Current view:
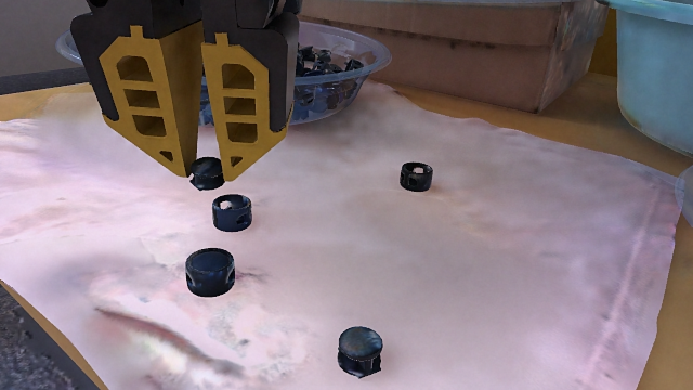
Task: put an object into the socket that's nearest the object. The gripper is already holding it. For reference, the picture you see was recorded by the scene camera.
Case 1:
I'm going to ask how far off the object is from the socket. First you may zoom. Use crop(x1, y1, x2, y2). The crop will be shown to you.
crop(120, 130, 250, 260)
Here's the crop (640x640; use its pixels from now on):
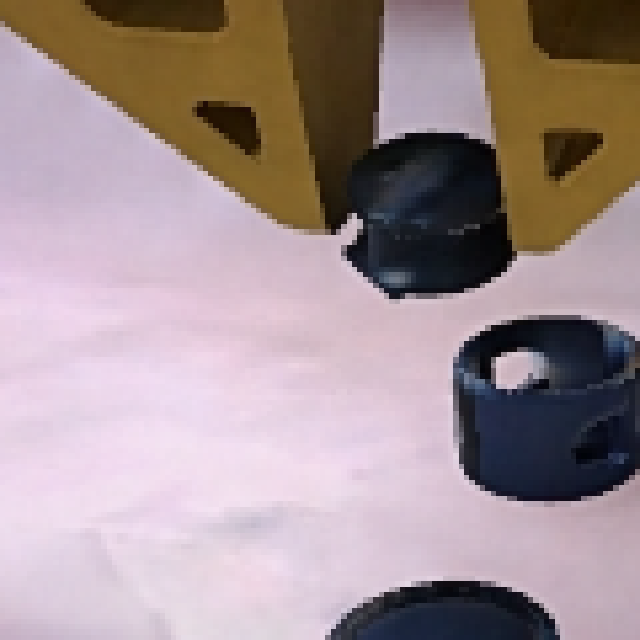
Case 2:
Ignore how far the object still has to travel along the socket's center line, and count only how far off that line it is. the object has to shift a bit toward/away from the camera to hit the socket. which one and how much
away, 1.6 mm
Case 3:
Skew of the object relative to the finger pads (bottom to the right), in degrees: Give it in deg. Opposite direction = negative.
0
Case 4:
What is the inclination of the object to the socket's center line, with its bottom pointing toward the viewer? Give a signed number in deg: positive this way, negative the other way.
-11
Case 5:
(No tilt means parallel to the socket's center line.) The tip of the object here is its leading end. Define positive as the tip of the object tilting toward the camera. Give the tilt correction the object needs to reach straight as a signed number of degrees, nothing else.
11
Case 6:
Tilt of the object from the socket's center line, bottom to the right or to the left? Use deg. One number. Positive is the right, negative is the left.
2
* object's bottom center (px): [437, 250]
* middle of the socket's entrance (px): [550, 355]
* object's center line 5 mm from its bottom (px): [431, 200]
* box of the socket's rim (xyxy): [470, 320, 629, 391]
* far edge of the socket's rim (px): [547, 320]
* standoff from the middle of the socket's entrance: 11.1 mm
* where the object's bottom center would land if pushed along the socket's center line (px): [444, 369]
